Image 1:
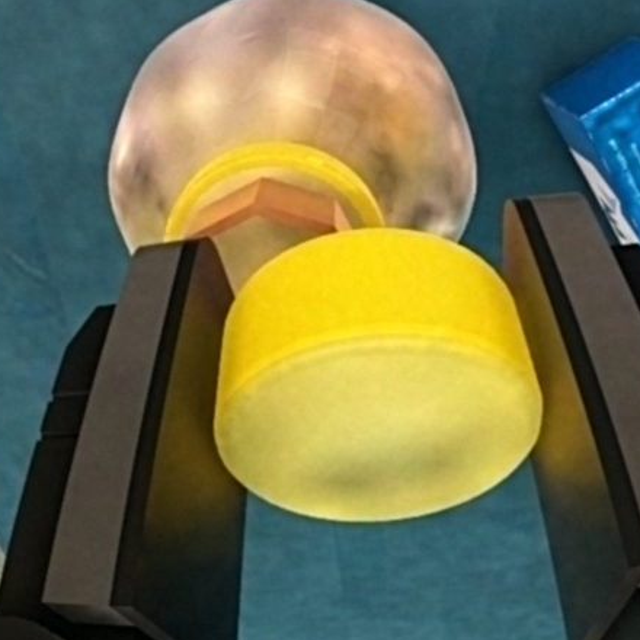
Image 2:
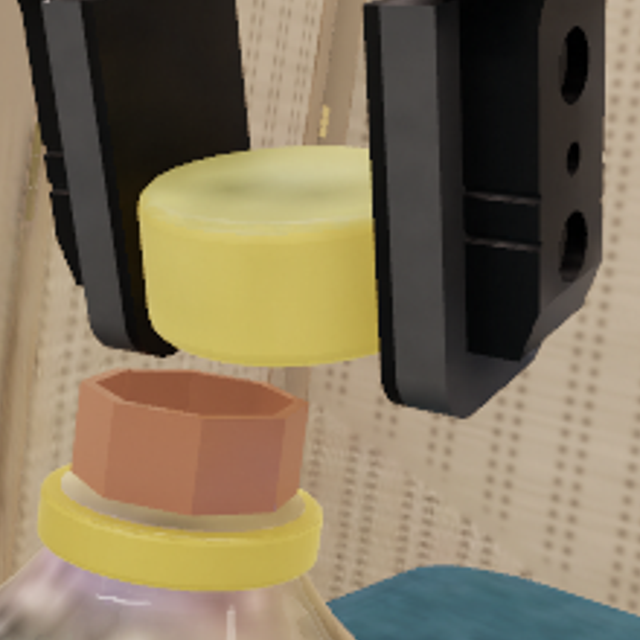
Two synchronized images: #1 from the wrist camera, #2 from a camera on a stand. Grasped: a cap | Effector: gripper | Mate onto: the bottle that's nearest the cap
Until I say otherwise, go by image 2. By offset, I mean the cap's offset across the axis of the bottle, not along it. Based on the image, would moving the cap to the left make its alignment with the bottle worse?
No
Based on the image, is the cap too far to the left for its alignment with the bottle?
No
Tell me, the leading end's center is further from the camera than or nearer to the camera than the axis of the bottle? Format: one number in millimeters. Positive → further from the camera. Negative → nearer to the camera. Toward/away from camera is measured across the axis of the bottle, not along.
-6.8
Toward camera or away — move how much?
6.8 mm away from the camera.
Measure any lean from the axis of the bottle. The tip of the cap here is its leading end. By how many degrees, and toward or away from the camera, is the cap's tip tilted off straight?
13 degrees, away from the camera.
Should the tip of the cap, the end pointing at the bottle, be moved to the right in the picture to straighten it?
No
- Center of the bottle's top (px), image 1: (267, 301)
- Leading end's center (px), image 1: (371, 337)
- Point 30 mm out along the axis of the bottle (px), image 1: (236, 480)
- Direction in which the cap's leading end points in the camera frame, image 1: [-0.05, -0.72, 0.69]
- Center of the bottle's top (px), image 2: (195, 391)
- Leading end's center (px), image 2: (297, 312)
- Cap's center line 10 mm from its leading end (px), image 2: (291, 216)
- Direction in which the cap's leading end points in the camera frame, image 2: [0.05, 0.94, 0.34]
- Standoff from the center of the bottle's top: 10.6 mm
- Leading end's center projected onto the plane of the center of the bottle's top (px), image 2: (284, 416)
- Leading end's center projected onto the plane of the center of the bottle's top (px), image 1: (366, 289)
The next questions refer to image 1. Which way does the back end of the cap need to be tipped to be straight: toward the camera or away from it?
The back end needs to be tipped toward the camera.
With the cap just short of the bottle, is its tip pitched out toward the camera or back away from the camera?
Out toward the camera
